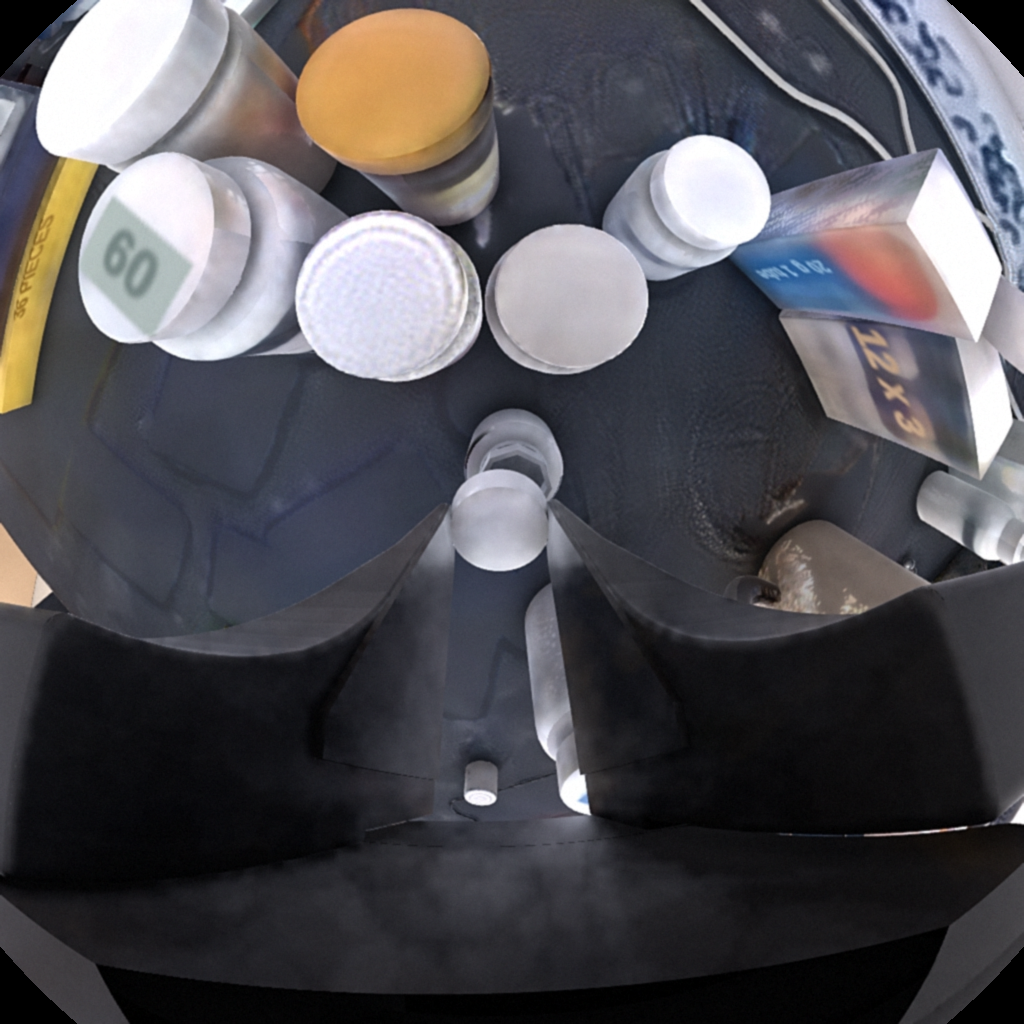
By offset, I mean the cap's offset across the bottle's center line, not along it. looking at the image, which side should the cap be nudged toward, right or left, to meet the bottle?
right

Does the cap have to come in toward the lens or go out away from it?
in

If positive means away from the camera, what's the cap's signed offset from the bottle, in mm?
+5 mm

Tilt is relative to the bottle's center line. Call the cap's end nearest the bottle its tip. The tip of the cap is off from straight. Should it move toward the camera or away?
away
